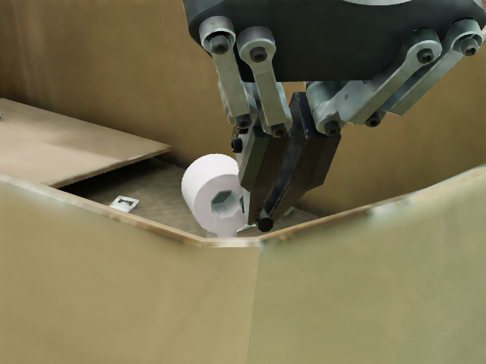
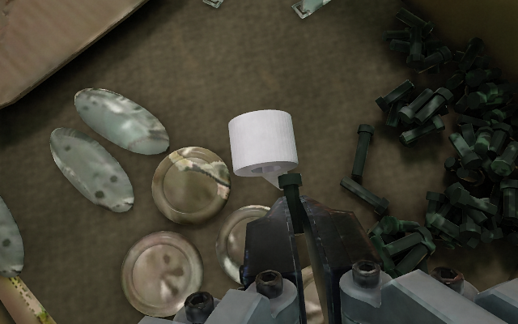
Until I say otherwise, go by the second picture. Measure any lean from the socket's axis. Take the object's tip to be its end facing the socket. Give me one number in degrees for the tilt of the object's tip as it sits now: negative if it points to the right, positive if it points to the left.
-2°

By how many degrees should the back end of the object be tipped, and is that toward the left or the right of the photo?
2°, toward the right.

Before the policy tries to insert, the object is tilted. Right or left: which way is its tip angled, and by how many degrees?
Right, 2 degrees

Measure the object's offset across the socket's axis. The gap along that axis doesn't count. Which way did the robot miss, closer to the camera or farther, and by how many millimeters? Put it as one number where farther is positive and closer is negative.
-2.3 mm

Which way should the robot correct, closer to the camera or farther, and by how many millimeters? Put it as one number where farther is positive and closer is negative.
+2.3 mm

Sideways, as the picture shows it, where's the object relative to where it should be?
Too far right

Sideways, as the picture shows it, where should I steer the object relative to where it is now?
Further left

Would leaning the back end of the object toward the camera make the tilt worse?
Yes
